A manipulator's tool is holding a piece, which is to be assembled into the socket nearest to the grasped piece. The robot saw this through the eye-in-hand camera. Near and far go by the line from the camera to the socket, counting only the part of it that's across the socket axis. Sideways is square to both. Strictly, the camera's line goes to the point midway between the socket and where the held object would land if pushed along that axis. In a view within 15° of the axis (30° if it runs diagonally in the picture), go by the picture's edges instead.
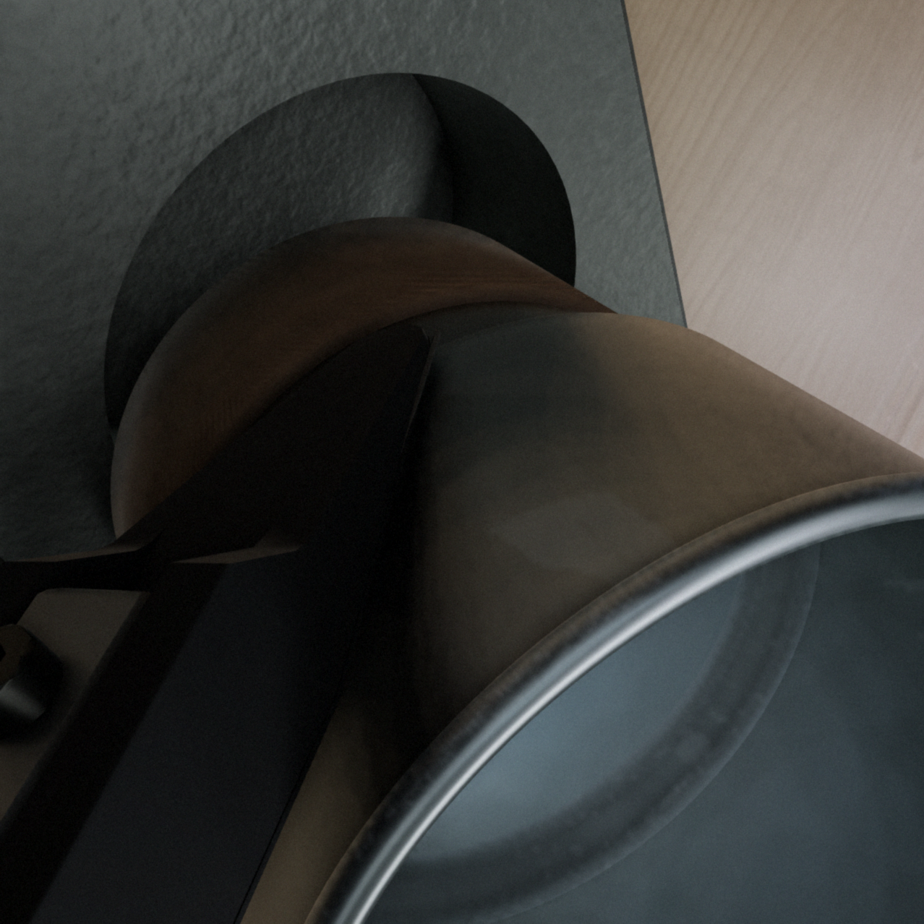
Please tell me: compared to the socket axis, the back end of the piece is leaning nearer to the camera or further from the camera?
nearer
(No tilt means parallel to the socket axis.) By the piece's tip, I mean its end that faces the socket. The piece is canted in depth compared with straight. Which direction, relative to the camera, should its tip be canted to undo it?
Toward the camera
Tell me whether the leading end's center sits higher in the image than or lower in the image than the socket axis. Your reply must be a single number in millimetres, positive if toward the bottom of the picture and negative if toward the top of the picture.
+11.6
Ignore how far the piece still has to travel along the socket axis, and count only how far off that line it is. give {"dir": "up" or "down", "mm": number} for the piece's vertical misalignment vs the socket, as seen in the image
{"dir": "down", "mm": 11.6}
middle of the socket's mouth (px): [366, 343]
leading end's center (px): [371, 466]
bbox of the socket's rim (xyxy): [103, 72, 576, 562]
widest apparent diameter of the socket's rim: 537 px
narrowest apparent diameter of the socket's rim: 414 px
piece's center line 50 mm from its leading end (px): [551, 684]
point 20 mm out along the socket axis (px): [446, 413]
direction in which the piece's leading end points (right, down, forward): [-0.42, -0.43, 0.80]
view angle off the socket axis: 41°
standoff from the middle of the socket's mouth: 10.2 mm
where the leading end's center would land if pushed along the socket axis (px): [335, 429]
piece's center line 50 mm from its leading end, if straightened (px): [609, 709]
